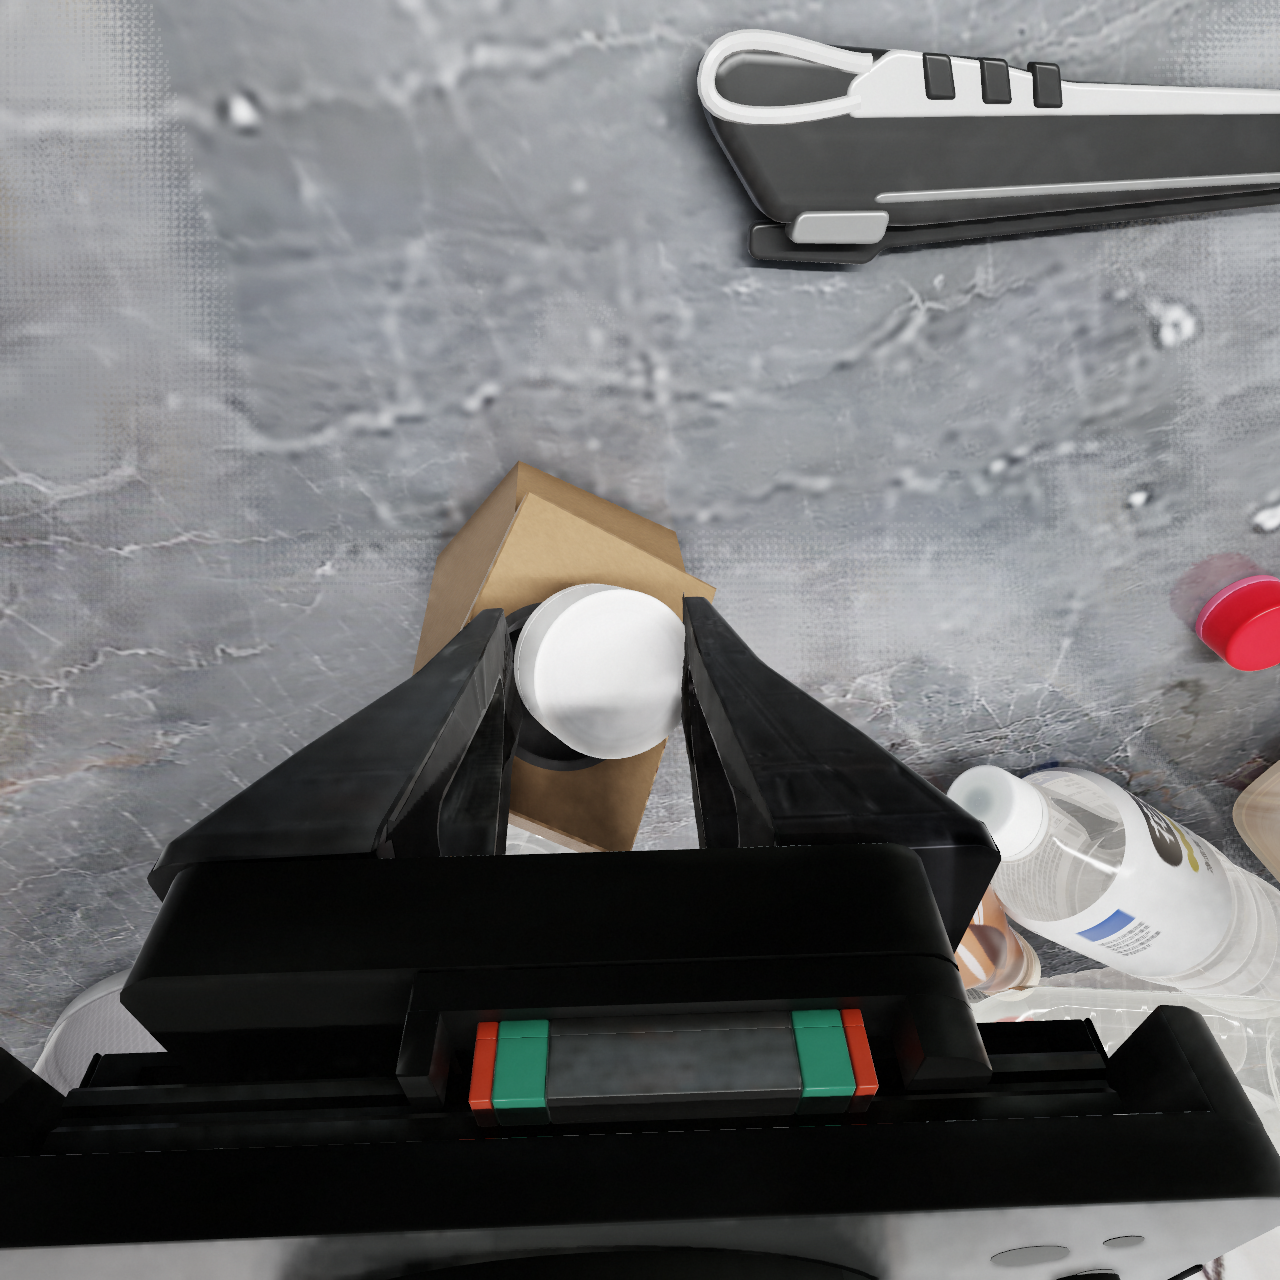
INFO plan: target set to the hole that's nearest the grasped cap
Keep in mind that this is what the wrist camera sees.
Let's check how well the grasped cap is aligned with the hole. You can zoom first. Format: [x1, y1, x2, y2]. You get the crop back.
[460, 590, 740, 870]
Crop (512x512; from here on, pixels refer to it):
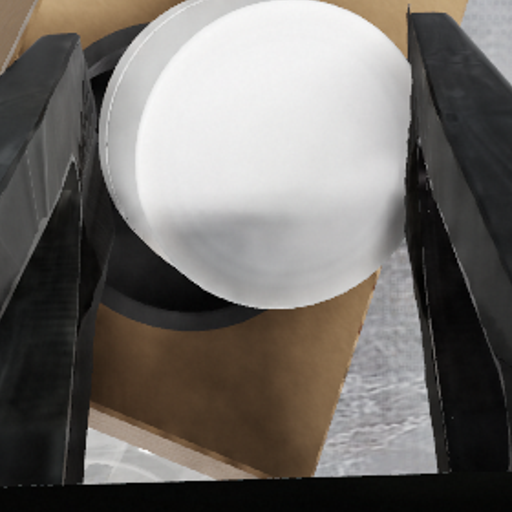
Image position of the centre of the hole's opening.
(187, 171)
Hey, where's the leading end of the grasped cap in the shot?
(241, 132)
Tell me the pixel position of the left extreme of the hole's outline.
(46, 157)
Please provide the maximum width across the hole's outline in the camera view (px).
282 px
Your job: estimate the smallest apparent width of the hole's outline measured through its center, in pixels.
262 px
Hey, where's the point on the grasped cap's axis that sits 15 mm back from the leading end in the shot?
(284, 153)
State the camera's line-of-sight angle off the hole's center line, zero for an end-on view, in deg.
22°
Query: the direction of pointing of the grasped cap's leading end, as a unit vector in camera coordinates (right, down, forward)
[-0.34, -0.11, 0.93]
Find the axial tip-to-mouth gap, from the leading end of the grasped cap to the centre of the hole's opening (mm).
19.4 mm
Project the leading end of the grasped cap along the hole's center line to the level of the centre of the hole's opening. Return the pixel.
(188, 174)
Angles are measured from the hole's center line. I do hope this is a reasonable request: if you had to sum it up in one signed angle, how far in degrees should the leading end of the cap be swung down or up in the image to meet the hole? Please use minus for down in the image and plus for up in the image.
-23°
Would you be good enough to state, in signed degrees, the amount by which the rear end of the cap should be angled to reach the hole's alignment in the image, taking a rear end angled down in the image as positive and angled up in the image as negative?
-23°
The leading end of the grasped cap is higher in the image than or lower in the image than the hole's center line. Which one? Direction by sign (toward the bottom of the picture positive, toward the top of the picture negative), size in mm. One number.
0.4
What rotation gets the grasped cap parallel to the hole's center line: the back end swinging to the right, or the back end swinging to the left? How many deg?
0°
